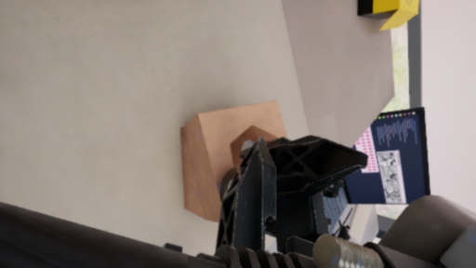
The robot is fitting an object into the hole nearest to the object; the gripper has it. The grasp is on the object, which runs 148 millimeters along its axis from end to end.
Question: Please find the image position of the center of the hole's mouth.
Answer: [258, 156]
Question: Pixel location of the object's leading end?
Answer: [244, 192]
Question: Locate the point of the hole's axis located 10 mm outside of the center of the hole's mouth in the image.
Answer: [263, 155]
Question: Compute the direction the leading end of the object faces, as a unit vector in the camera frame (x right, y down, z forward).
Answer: [-0.42, 0.22, 0.88]
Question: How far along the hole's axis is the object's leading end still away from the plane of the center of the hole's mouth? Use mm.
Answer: 2.8 mm
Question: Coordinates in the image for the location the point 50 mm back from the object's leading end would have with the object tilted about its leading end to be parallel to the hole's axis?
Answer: [275, 190]
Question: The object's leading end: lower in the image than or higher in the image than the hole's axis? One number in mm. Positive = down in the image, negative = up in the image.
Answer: 29.4
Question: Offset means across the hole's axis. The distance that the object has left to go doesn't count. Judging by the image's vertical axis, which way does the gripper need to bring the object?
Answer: Up
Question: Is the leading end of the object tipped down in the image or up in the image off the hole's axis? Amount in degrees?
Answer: Down, 0.8°
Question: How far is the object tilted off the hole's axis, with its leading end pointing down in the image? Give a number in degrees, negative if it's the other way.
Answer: 0.8
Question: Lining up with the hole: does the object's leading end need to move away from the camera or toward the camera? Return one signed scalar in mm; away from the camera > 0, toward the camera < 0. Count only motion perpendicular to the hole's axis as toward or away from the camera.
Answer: 21.1
